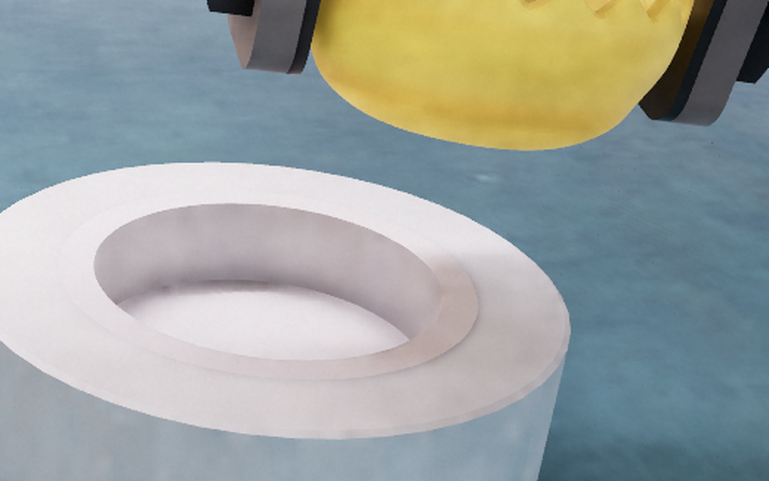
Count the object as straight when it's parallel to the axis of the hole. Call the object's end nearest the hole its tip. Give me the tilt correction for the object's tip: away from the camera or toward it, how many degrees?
Away from the camera, 8°
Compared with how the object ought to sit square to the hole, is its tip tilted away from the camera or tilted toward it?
Toward it
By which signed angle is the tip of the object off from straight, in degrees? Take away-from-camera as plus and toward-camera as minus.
-8°
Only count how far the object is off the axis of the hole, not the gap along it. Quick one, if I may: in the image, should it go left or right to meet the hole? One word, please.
left
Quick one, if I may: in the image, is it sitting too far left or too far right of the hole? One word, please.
right
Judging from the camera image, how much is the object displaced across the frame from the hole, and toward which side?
21.5 mm toward the right
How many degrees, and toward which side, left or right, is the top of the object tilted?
3 degrees, right
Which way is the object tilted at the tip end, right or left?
Left
